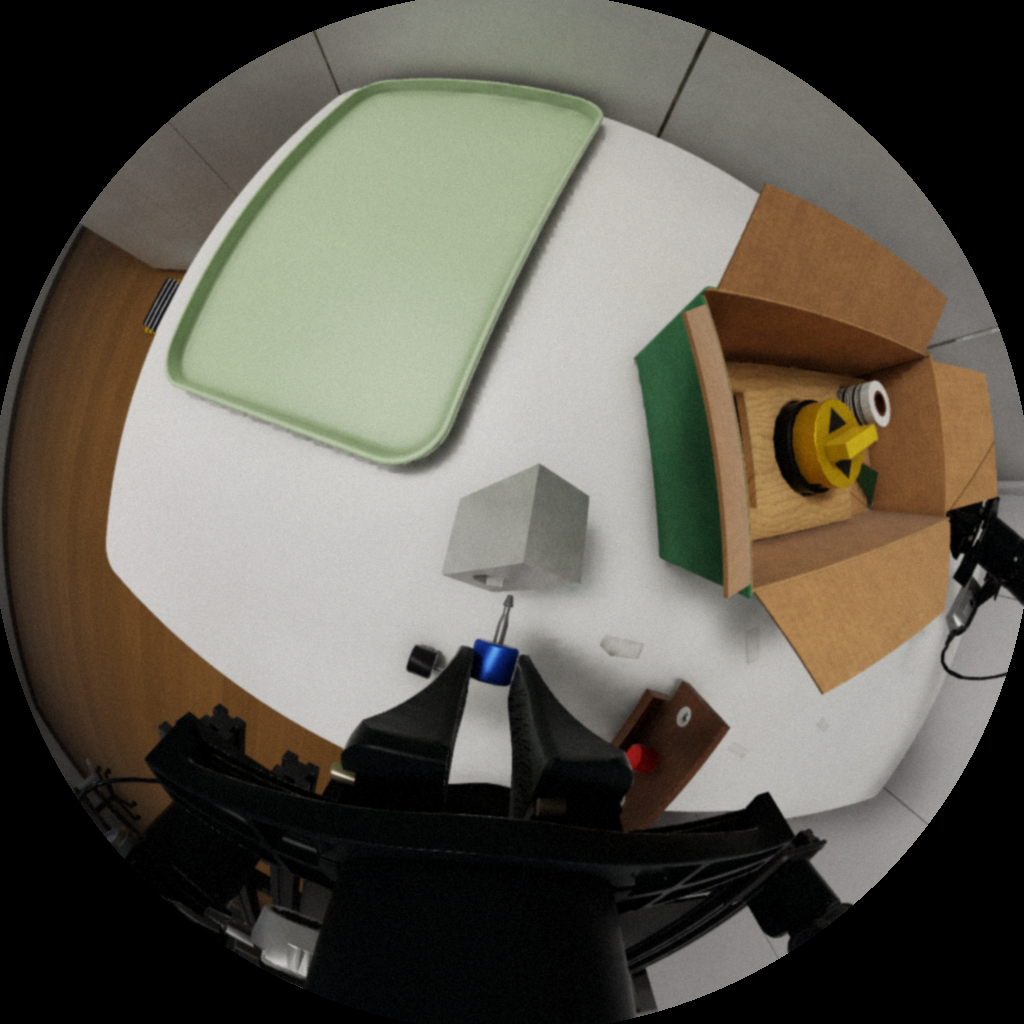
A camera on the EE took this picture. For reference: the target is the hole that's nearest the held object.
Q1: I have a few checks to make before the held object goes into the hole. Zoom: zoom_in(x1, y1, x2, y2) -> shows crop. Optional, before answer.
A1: zoom_in(430, 510, 600, 680)
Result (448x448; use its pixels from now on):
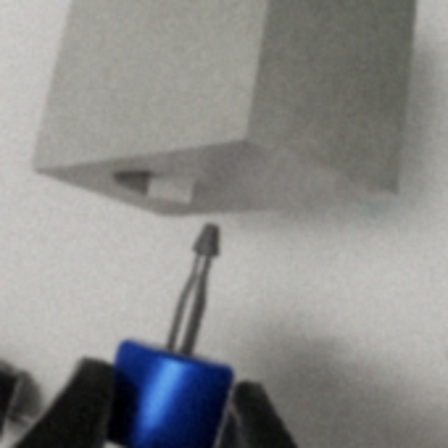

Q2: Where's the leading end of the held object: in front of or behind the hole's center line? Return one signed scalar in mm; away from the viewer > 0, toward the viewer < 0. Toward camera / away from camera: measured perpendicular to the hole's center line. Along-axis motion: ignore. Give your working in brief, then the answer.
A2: Leading end at (212, 224), hole at (168, 188)
Gap along the axis ≈ 3.4 mm
Pushed straight in, it lands at (216, 202)
Its miss has a component of 5.2 px away from the viewer
Scale that way ≈ 1.45 px/mm
Offset = 5.2 / 1.45 = 3.6 mm
Answer: 3.6

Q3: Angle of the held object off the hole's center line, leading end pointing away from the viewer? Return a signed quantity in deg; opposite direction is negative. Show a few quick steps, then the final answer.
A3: If it were straight, the held object would be seen about 79° from end-on
It's seen about 85° from end-on
Its rear end leans 85 - 79 = 6° away from the viewer, so its leading end points toward the viewer
Answer: -6

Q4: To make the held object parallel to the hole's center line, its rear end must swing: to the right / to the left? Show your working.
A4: Leading end at (212, 224)
30 mm back along its center line: (160, 419)
If it were straight, that would be at (176, 424)
The difference has a component of 16.5 px to the left
At about 7.01 px/mm, that's 16.5 / 7.01 = 2.4 mm
Its rear end leans asin(2.4 / 30) = 5° that way, so its leading end points to the right
Answer: Right

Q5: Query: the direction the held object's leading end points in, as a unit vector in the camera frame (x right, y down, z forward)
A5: [0.25, -0.92, 0.30]

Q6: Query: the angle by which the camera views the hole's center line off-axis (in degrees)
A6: 78°

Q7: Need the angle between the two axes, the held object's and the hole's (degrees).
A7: 8°
